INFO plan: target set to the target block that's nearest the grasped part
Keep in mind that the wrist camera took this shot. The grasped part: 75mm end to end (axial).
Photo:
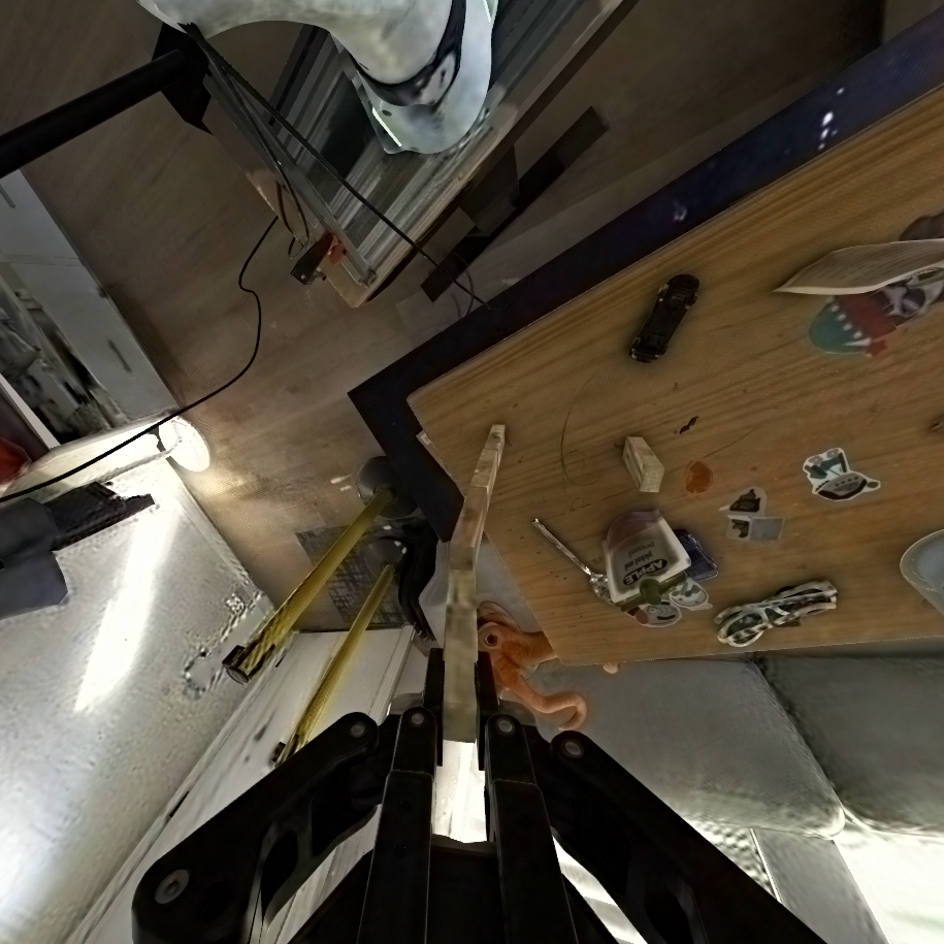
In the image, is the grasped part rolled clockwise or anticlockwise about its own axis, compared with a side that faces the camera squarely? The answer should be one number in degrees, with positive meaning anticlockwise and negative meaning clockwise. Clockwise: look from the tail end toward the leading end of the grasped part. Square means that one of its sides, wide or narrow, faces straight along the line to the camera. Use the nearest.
-2
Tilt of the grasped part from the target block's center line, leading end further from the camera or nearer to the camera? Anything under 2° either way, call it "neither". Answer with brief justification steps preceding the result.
If it were straight, the grasped part would be seen about 47° from end-on
It's seen about 42° from end-on
Its tail end leans 47 - 42 = 5° nearer to the camera, so its leading end points further from the camera
Answer: further
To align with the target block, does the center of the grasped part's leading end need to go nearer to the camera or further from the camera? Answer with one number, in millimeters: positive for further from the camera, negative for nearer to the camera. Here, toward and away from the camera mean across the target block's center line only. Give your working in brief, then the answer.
Leading end at [460, 586], target block at [461, 560]
Gap along the axis ≈ 19.1 mm
Pushed straight on, it lands at [466, 564]
Its miss has a component of 2.0 px further from the camera
Scale that way ≈ 1.17 px/mm
Offset = 2.0 / 1.17 = 1.7 mm
Answer: -1.7
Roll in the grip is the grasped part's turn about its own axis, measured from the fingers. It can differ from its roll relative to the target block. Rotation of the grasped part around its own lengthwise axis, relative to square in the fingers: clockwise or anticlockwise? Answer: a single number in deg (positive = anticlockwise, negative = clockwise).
-1
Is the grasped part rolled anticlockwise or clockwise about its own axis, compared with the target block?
clockwise
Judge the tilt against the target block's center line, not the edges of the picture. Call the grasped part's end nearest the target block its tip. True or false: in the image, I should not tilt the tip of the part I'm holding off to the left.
True
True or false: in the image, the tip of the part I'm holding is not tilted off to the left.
False
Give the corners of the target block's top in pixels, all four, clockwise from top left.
[449, 543], [473, 546], [473, 577], [450, 573]
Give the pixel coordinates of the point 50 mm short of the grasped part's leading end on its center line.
[459, 663]
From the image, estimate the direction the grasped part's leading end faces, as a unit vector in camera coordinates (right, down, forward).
[0.11, -0.41, 0.91]
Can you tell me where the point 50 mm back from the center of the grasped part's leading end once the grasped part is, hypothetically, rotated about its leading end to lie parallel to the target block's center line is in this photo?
[440, 665]
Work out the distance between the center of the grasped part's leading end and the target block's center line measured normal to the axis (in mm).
4.1 mm
